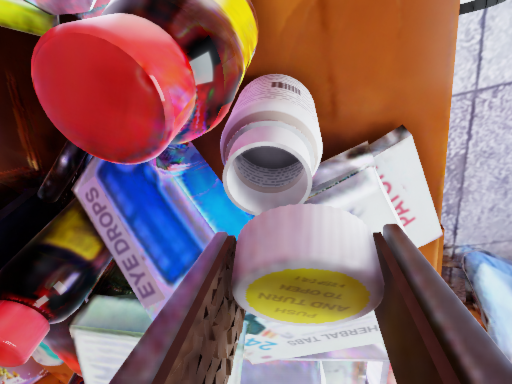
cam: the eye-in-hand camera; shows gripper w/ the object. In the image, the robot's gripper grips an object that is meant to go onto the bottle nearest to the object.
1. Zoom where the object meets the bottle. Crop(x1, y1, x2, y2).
crop(210, 90, 500, 380)
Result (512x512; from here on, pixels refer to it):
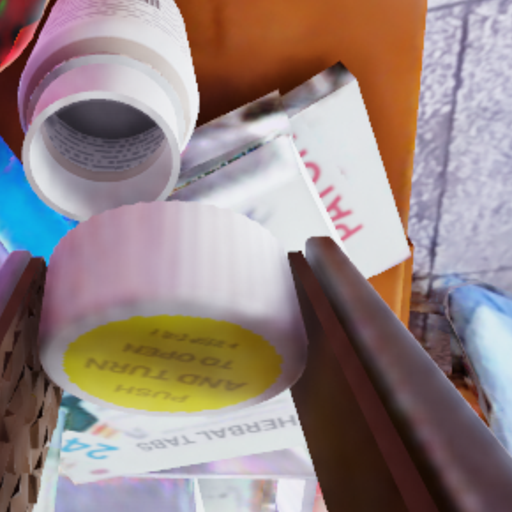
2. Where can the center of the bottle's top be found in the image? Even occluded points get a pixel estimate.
[100, 163]
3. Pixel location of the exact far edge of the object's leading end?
[157, 337]
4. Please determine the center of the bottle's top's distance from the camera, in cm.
10.2 cm
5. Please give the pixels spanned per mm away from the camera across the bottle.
4.3
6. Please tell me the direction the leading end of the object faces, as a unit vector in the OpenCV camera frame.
[0.07, -0.71, 0.70]
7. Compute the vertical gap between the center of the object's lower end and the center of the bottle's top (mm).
25.4
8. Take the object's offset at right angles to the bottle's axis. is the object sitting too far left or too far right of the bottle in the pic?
too far right
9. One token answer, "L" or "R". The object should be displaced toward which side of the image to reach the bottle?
L
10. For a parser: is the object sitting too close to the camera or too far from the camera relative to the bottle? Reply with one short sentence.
It is too far from the camera.
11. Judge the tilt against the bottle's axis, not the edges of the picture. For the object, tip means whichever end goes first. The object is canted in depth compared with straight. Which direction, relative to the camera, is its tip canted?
Toward the camera
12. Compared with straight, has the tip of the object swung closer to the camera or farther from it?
closer
